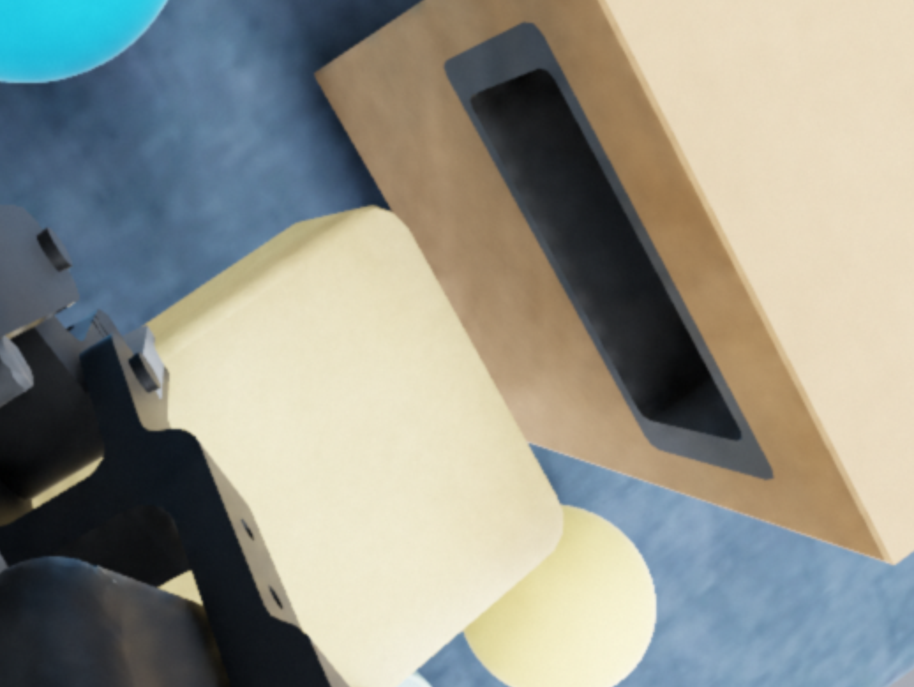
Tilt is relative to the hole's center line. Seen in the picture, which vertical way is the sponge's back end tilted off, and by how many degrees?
Down, 3°
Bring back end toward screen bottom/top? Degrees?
Toward screen top, 3°
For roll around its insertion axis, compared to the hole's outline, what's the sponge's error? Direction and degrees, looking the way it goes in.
Clockwise 2°
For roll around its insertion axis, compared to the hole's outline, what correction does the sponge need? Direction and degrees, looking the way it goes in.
Counterclockwise 2°
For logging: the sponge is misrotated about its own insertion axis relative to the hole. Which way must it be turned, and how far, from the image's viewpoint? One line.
counterclockwise 2 degrees
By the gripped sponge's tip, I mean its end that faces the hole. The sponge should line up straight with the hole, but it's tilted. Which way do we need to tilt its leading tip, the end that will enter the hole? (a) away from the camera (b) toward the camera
b
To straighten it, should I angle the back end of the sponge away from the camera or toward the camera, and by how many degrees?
Away from the camera, 9 degrees
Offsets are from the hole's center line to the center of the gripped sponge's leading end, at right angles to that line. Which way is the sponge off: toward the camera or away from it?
Away from the camera, 2 mm.
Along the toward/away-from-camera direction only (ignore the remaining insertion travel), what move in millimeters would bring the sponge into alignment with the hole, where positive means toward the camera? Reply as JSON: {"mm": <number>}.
{"mm": 2}
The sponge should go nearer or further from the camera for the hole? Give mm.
Nearer, 2 mm.
